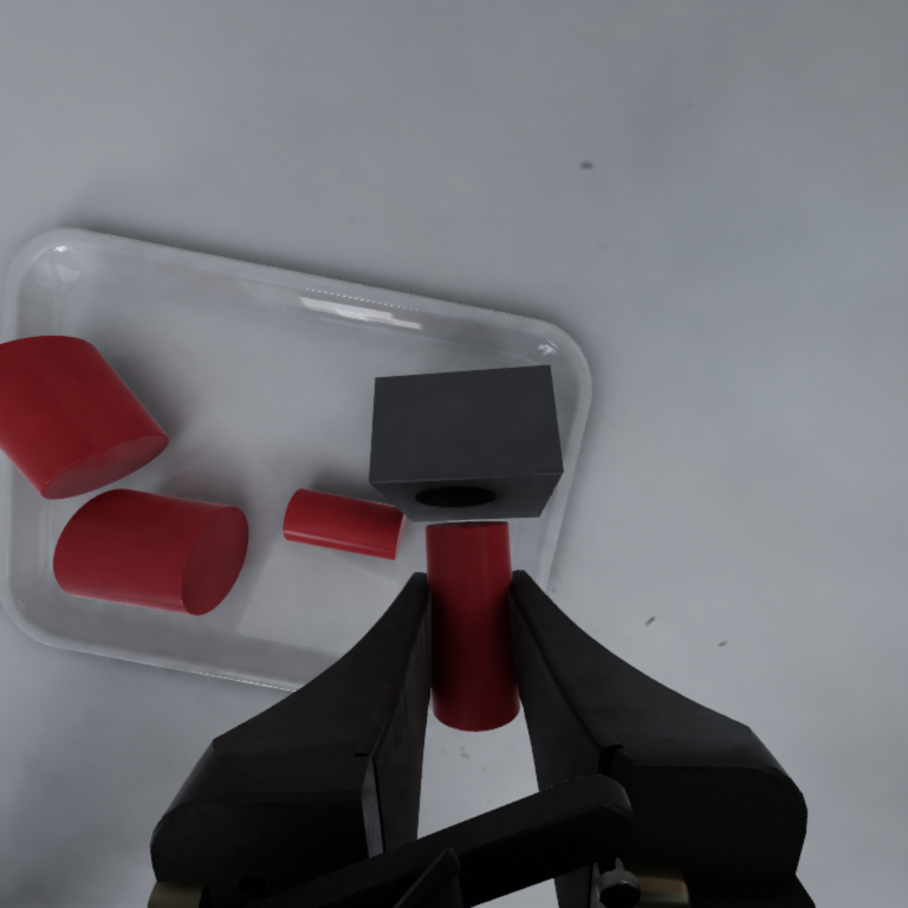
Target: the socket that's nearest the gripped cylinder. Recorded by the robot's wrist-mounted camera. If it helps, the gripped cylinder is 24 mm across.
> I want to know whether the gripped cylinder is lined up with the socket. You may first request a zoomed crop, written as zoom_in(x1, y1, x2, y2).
zoom_in(280, 470, 680, 870)
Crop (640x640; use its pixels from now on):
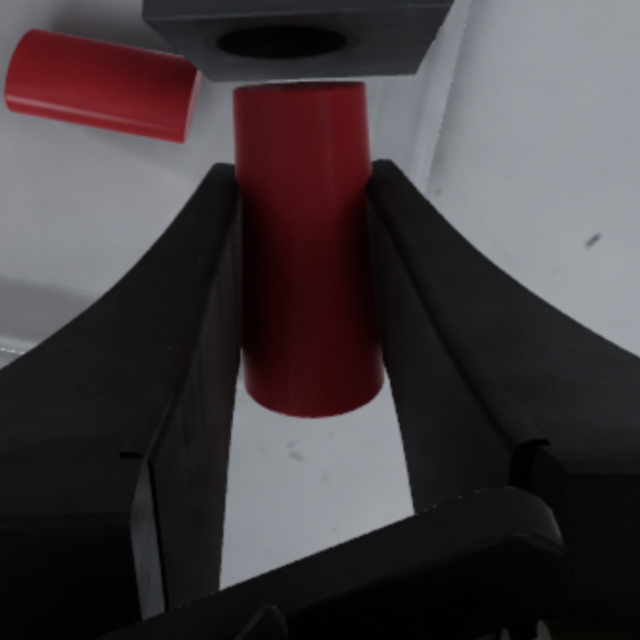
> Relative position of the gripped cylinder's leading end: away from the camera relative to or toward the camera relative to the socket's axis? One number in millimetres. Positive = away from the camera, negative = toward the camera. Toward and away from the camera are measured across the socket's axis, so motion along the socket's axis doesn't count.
-3
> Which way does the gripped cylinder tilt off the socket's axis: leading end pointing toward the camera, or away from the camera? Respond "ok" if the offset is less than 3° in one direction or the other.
Toward
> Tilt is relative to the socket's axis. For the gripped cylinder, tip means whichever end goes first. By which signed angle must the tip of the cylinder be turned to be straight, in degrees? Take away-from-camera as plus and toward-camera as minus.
+14°
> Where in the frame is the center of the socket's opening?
(281, 43)
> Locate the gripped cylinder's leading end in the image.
(298, 85)
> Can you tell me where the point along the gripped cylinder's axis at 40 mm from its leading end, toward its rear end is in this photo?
(310, 321)
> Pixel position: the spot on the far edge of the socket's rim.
(282, 58)
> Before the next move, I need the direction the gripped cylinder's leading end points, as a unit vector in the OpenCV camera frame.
[-0.05, -0.99, 0.12]
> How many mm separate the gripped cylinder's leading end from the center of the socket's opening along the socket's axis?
8 mm
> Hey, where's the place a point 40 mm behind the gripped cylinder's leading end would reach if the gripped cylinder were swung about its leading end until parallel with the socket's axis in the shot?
(306, 341)
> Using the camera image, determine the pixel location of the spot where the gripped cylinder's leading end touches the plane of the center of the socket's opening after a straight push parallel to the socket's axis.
(297, 39)
